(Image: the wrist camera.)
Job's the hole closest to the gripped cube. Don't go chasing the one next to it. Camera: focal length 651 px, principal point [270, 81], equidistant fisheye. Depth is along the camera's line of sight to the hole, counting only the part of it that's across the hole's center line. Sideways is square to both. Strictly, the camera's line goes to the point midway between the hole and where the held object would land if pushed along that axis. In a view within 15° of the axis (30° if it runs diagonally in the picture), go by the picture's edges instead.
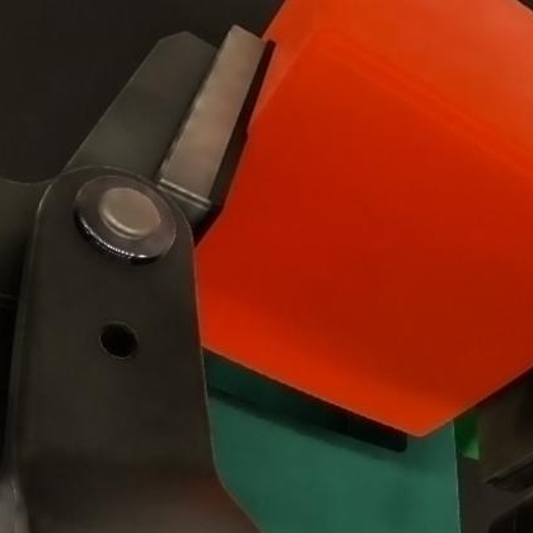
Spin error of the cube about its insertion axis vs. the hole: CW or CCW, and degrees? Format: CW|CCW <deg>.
CW 1.8
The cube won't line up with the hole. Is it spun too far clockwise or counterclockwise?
It's spun 1.8° too far clockwise.
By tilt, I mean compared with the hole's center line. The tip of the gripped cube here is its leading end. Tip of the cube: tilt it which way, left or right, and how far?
2.6° to the right
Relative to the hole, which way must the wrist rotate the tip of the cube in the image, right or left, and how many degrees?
Right, 2.6 degrees
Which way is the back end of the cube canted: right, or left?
It's canted right.
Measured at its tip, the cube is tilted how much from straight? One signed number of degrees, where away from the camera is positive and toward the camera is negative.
+3.2°
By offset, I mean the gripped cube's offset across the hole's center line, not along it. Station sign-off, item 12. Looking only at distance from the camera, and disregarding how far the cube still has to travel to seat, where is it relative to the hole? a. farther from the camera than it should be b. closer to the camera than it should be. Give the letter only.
b
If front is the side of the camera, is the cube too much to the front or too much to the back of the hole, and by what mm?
Too much to the front, 6.3 mm.
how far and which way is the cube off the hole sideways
2.5 mm left
